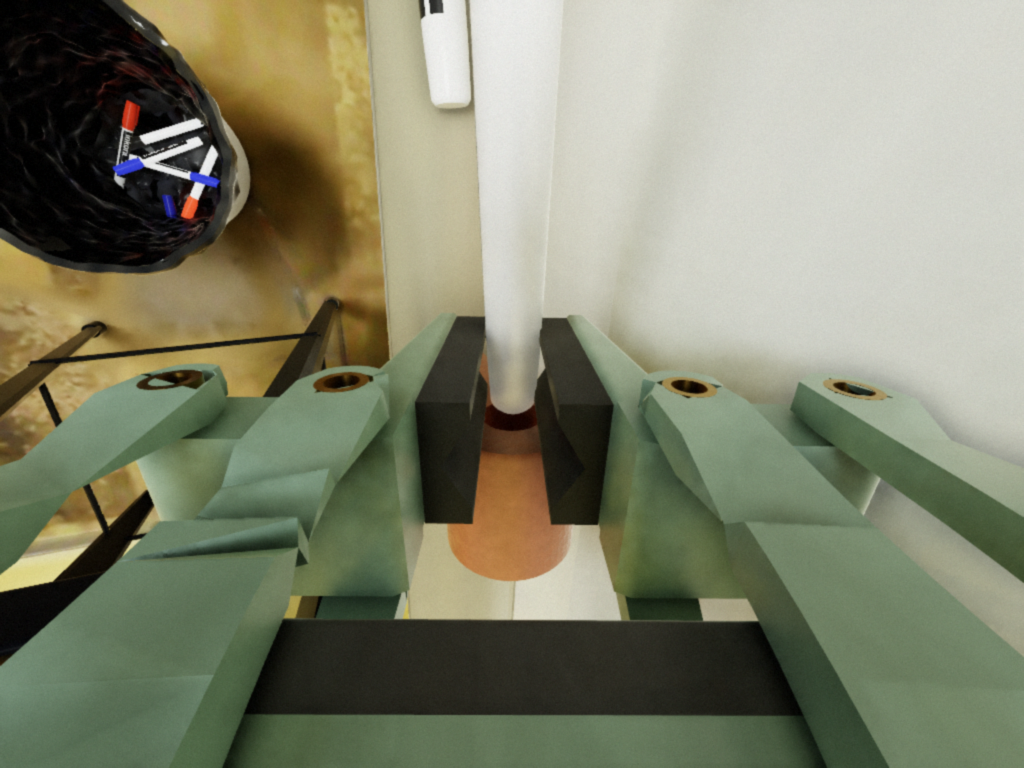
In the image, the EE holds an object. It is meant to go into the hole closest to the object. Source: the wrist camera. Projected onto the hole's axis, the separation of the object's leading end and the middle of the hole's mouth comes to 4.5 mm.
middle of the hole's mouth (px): [512, 414]
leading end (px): [513, 400]
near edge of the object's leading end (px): [512, 417]
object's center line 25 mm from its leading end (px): [513, 325]
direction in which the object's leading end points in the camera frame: [0.00, 0.71, 0.70]
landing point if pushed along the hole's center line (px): [512, 415]
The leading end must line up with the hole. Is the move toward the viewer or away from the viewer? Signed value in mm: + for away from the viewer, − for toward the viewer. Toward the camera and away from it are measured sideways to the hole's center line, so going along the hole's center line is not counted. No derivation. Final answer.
0.2
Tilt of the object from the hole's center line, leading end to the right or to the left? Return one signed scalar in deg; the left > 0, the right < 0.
-0.5
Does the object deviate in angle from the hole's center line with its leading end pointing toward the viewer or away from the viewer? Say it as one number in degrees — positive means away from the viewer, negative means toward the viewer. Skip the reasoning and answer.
20.2
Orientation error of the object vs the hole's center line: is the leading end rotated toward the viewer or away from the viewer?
away
